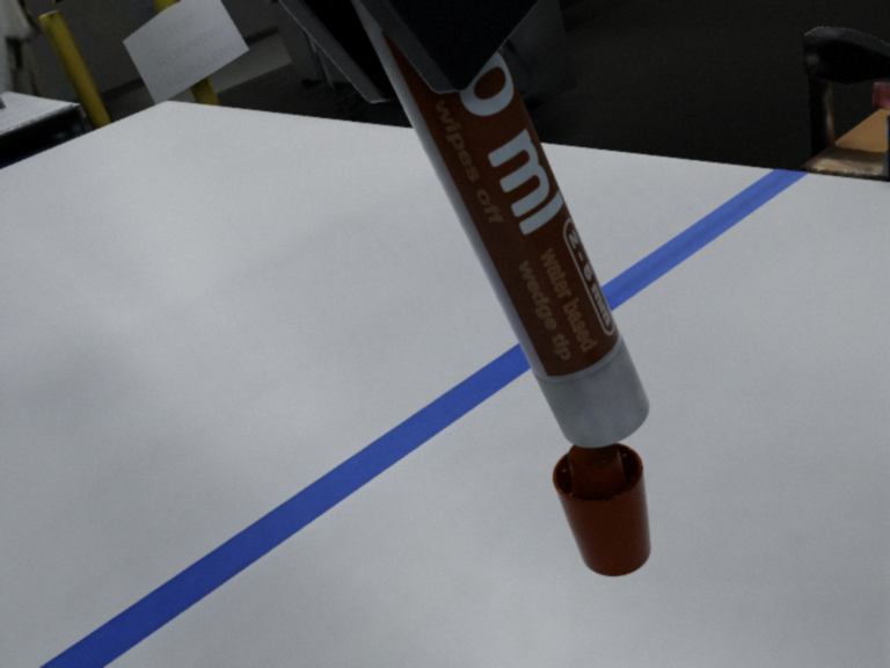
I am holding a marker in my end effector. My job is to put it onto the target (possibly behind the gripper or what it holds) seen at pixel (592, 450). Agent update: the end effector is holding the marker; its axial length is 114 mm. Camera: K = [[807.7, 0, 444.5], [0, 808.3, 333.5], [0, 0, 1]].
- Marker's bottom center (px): (605, 416)
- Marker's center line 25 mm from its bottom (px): (558, 312)
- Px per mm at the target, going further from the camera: 3.3
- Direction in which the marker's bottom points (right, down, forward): [0.43, 0.79, 0.44]

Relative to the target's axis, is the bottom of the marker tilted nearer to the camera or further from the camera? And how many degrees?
1 deg nearer

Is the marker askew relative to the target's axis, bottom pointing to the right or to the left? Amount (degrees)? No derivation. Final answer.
9 deg right

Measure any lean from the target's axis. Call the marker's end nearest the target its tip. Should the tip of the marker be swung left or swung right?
It should be swung left.

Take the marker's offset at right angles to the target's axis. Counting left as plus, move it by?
4 mm

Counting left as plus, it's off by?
-4 mm
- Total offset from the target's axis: 4 mm
